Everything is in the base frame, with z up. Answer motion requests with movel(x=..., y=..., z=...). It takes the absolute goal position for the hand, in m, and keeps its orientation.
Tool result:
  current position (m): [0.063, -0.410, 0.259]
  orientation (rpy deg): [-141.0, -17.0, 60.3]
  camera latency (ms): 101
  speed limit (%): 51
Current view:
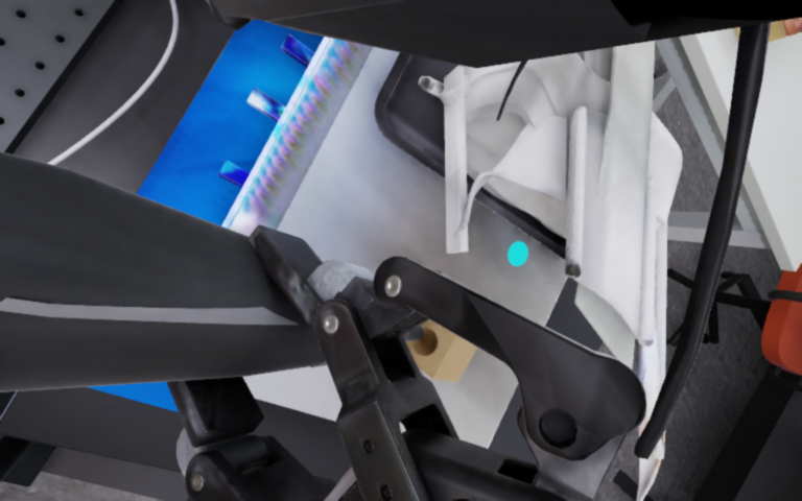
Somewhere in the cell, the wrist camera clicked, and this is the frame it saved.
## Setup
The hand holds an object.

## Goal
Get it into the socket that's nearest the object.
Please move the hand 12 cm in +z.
movel(x=0.063, y=-0.410, z=0.379)
